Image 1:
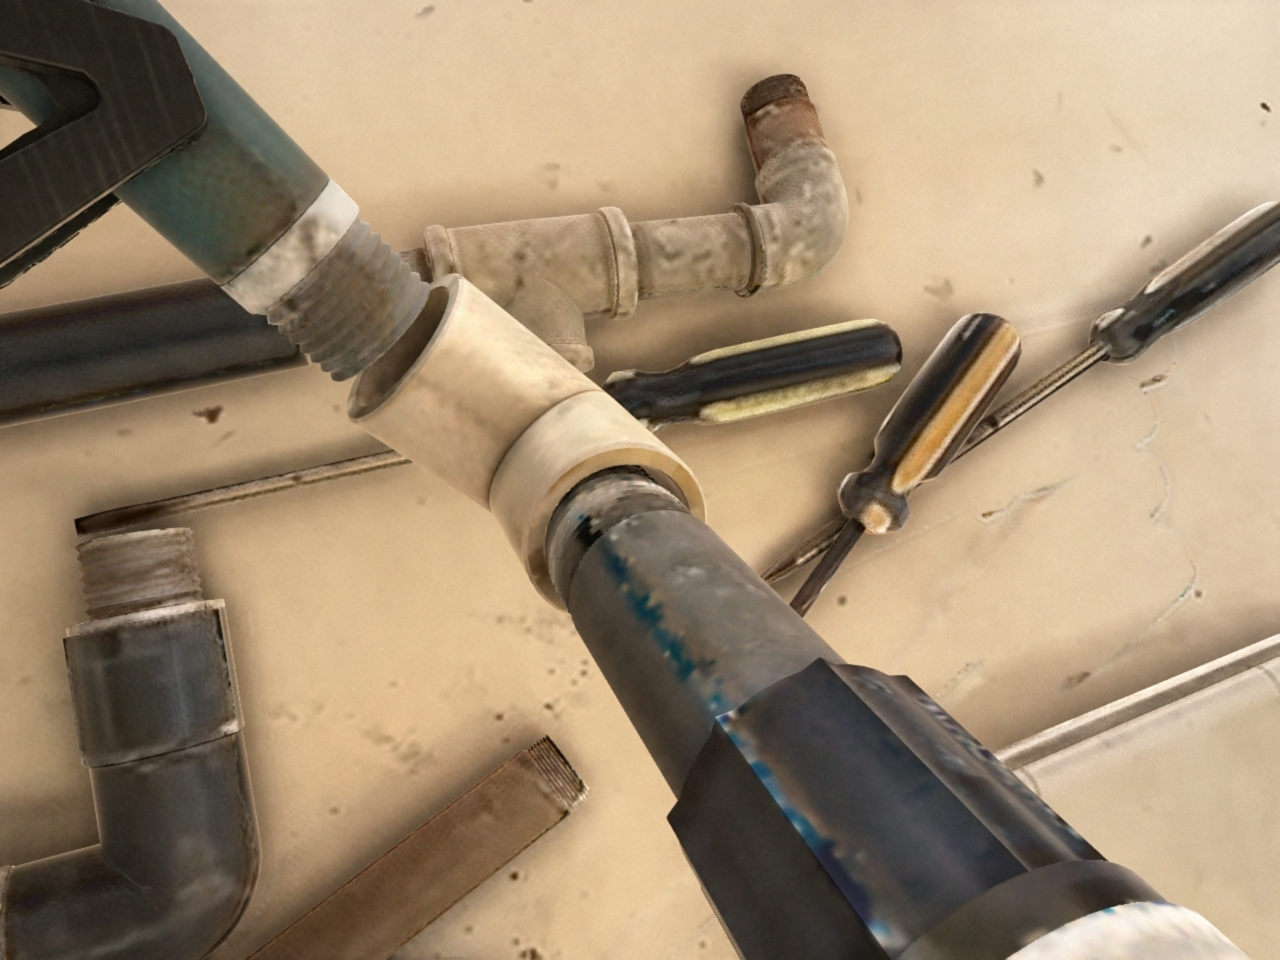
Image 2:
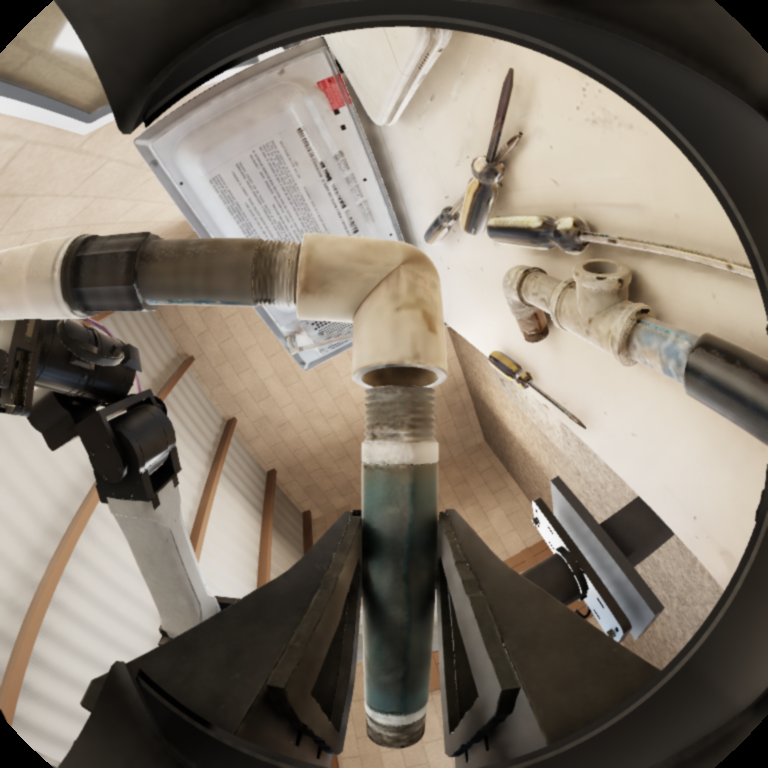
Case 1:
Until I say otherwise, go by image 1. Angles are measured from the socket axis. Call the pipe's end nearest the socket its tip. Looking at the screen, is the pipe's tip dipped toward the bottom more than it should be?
Yes
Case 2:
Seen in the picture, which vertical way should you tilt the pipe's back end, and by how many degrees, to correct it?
Down, 8°
